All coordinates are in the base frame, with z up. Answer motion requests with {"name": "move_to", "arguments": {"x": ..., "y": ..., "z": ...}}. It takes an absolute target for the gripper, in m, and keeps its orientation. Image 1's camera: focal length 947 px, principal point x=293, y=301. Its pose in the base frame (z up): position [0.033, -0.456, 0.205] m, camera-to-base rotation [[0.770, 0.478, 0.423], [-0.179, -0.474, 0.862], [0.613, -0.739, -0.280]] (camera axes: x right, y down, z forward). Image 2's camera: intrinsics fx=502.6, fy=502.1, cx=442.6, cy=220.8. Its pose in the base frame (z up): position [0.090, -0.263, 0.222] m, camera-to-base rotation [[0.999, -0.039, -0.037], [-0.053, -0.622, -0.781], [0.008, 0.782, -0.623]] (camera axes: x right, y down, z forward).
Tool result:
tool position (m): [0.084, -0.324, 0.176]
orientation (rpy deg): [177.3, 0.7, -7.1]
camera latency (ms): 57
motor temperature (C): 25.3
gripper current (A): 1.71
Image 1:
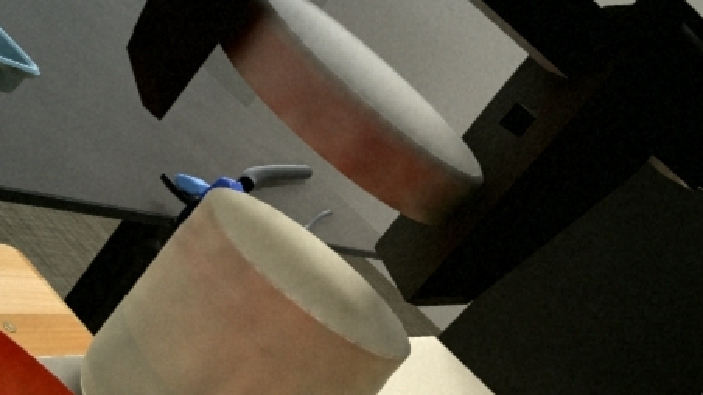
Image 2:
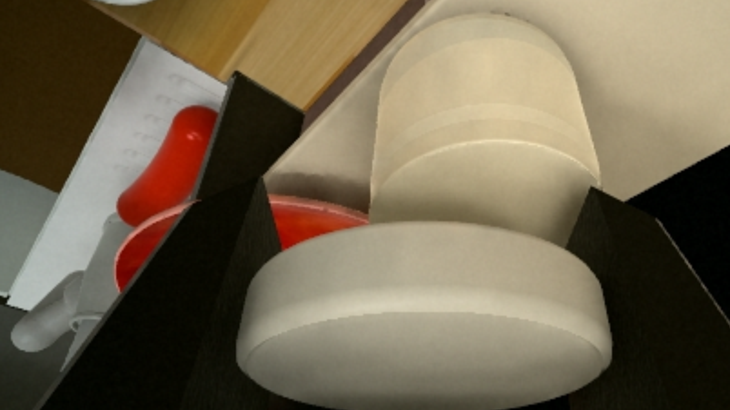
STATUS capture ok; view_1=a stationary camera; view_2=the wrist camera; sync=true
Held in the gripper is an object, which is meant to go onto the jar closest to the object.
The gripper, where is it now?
[0.084, -0.324, 0.176]
